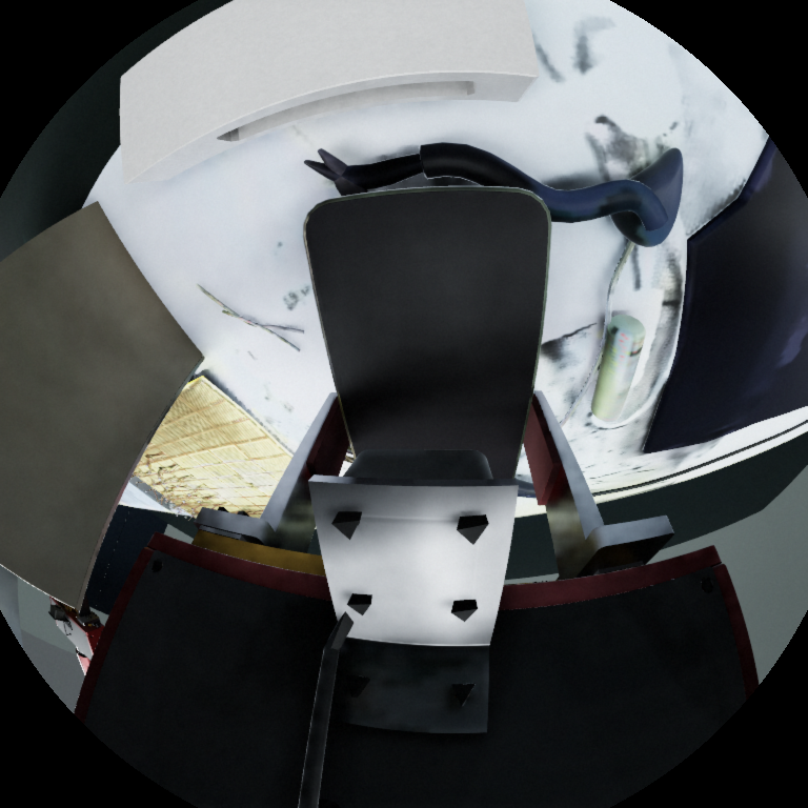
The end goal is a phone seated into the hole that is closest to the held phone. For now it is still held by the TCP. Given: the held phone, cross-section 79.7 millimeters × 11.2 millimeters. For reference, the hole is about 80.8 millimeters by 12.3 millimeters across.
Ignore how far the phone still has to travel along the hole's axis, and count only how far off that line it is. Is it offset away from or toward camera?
Away
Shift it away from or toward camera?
Toward
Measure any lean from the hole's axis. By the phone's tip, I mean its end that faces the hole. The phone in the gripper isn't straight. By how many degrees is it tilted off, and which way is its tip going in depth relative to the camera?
3°, tip toward the camera
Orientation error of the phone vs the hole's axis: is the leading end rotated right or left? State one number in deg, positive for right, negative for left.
0
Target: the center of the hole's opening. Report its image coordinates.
(336, 102)
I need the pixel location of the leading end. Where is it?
(422, 187)
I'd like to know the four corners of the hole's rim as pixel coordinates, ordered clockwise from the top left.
(213, 138), (478, 81), (474, 95), (234, 142)
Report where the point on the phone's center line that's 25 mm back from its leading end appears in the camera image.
(428, 261)
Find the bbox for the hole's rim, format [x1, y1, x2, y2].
[213, 81, 478, 142]
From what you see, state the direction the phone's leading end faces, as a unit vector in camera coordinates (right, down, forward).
[-0.09, -0.80, -0.60]
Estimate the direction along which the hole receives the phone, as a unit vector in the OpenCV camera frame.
[-0.08, -0.82, -0.56]
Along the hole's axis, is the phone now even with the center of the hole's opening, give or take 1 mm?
No
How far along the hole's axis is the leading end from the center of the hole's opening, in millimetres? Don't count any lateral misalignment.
31.4 mm
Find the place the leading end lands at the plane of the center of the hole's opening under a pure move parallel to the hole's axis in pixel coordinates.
(414, 98)
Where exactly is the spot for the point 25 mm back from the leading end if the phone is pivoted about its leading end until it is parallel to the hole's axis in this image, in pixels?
(428, 262)
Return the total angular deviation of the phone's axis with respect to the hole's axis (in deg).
3
